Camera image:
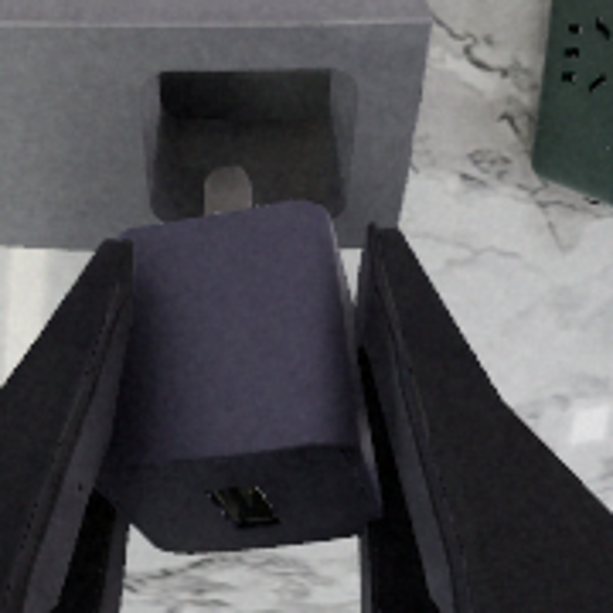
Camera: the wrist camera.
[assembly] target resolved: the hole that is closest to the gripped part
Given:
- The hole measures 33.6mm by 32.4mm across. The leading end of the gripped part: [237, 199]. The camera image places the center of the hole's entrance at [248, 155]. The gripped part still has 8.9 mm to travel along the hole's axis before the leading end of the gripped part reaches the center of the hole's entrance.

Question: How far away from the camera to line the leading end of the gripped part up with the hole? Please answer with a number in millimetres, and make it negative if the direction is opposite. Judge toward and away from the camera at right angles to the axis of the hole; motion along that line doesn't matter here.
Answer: -0.6
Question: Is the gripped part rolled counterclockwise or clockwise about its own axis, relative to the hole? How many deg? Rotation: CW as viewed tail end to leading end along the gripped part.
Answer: Counterclockwise, 14°
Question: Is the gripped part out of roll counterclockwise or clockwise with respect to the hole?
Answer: Counterclockwise
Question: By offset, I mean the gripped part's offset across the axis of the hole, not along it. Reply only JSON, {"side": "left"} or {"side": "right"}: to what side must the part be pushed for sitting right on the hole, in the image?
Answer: {"side": "right"}
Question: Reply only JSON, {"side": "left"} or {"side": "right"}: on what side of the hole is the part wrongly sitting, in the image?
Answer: {"side": "left"}
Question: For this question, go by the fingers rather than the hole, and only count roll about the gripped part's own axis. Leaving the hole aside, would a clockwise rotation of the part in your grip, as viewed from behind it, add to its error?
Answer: No
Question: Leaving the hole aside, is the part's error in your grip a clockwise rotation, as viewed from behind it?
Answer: No
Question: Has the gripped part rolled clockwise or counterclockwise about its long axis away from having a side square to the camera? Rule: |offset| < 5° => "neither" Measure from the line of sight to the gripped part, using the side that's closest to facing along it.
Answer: Counterclockwise
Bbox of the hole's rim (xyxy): [136, 67, 361, 226]
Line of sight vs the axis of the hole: 43°
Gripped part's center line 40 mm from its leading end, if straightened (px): [242, 441]
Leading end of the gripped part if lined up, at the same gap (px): [250, 196]
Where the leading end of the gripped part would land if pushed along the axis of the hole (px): [237, 158]
